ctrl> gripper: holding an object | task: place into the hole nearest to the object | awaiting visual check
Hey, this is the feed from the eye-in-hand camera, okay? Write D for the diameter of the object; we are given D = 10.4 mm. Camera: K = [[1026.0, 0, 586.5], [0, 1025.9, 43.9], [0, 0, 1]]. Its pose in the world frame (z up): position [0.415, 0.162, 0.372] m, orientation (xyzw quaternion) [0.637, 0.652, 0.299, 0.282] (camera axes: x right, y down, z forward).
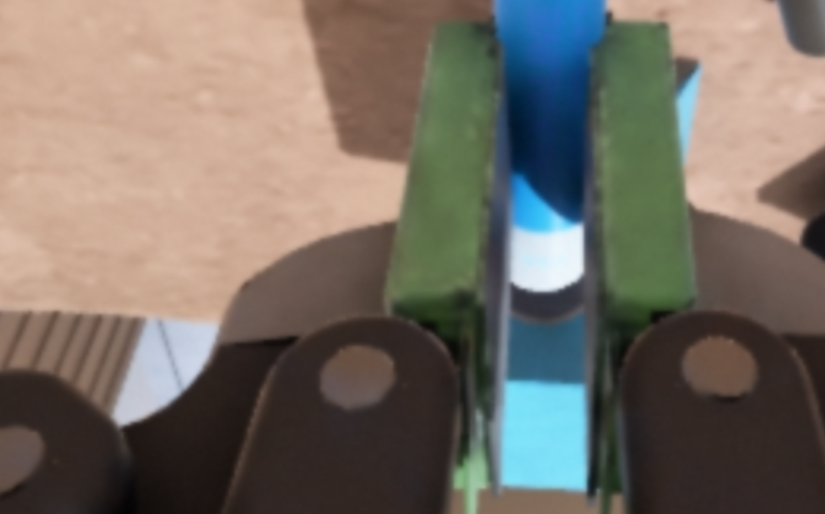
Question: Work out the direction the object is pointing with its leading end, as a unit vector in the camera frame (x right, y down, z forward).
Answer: [-0.05, 0.82, 0.57]

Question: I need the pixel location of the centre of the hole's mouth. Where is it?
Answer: (544, 269)

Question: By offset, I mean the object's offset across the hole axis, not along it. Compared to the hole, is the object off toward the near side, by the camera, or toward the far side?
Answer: Toward the near side, 9 mm.

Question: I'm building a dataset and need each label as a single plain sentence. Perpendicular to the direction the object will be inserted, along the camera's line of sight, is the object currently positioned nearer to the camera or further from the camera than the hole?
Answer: It is positioned nearer to the camera.

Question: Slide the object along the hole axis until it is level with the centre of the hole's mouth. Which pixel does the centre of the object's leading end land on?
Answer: (543, 333)

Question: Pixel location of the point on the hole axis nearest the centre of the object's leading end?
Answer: (544, 190)

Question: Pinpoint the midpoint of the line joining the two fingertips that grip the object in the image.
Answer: (547, 106)

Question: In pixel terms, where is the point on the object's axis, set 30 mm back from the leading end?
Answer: (549, 37)

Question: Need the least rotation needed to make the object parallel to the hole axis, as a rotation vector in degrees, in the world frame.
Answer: [0, 14, 1]

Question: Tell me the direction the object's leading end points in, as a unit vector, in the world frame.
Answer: [0.97, -0.02, 0.24]

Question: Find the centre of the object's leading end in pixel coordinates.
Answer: (542, 258)

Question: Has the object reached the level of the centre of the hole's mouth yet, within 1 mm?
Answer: No

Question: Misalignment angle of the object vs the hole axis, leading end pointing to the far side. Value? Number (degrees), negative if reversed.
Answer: -13.8

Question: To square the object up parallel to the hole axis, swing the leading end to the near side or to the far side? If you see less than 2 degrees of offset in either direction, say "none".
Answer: Far side

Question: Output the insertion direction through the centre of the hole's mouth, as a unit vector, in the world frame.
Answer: [1.00, 0.00, 0.00]
